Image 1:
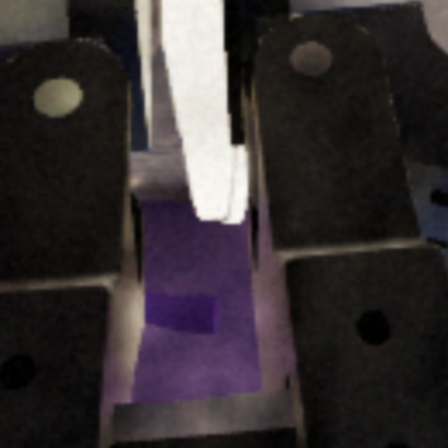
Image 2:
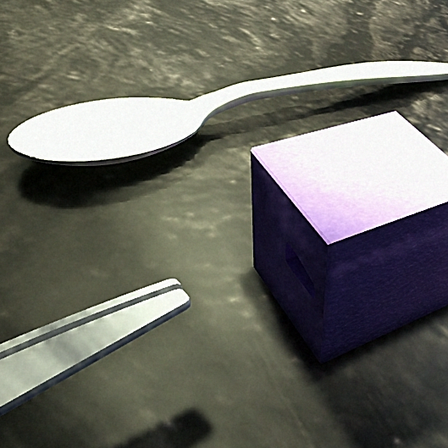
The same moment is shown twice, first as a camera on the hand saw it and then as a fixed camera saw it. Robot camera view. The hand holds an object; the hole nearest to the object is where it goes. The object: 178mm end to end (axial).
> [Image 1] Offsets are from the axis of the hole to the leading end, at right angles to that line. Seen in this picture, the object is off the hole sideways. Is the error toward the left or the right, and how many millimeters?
Toward the right, 4 mm

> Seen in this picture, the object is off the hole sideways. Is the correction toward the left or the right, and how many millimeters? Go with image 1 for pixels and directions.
Toward the left, 4 mm

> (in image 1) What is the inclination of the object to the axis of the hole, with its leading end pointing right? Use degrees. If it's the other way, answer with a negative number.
8.0

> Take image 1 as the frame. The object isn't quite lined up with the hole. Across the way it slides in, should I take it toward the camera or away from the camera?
away

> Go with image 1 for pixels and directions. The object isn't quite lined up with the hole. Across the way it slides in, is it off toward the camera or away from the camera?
toward

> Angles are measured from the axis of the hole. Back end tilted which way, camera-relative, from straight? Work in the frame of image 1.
Toward the camera.

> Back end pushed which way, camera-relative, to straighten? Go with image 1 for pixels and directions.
Away from the camera.
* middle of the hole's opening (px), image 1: (175, 313)
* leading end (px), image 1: (220, 214)
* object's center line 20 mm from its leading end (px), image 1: (215, 115)
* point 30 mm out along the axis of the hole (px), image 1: (196, 174)
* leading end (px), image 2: (183, 291)
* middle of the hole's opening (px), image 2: (299, 269)
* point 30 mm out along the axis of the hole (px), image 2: (158, 322)
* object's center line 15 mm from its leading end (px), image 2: (107, 327)
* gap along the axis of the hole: 24 mm
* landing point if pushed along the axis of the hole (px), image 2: (291, 253)
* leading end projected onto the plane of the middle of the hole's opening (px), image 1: (202, 323)

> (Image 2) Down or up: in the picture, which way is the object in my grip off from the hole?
up

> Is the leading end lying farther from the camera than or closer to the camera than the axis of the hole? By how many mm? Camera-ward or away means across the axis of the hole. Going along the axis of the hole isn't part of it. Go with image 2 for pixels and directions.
2 mm farther
